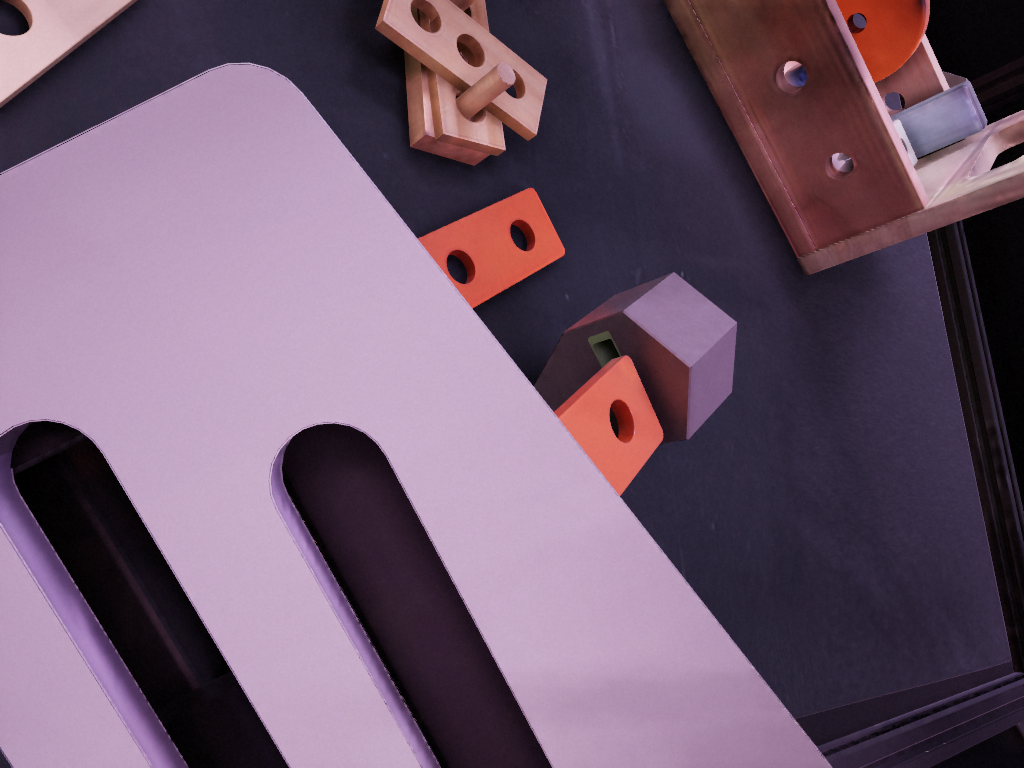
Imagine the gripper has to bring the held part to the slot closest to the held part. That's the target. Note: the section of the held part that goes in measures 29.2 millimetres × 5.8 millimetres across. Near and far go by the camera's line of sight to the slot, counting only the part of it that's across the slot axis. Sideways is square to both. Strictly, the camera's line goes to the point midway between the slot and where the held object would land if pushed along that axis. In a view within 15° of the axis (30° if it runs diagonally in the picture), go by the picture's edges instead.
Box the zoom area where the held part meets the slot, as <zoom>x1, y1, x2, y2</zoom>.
<zoom>560, 230, 800, 470</zoom>
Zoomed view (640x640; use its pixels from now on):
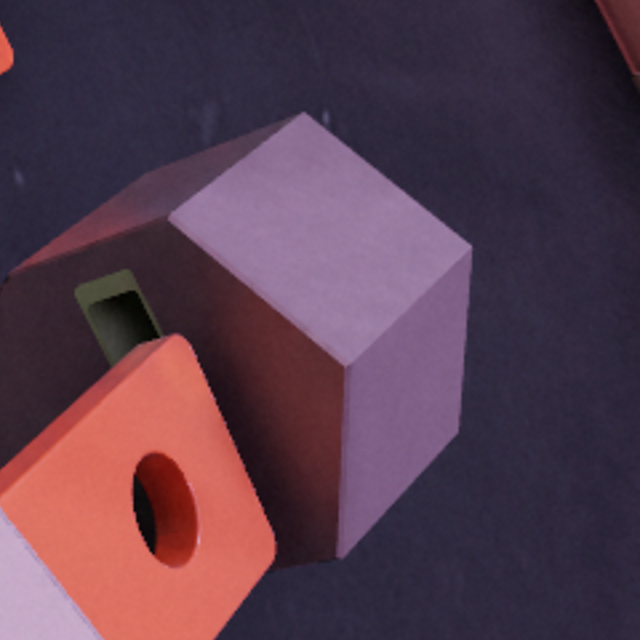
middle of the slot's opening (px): (169, 414)
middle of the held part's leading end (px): (212, 444)
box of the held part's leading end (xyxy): [142, 328, 281, 556]
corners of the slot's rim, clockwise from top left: (84, 305), (135, 289), (253, 523), (201, 534)
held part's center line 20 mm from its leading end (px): (140, 522)
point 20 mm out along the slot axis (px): (78, 495)
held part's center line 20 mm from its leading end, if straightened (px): (120, 530)
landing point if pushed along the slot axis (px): (235, 423)

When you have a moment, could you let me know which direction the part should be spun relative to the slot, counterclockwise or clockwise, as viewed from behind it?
Counterclockwise

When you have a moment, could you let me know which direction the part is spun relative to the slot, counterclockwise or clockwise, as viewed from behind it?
Clockwise

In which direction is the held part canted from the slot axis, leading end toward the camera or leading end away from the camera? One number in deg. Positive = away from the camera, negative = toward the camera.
+8.2

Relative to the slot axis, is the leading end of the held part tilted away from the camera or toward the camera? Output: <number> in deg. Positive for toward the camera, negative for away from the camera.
-8.2

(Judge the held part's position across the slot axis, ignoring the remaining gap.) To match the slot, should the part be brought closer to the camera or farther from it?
Farther

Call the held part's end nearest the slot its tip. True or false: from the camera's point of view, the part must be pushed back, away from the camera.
True

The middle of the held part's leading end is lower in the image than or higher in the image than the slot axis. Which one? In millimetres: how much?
5.9 mm lower
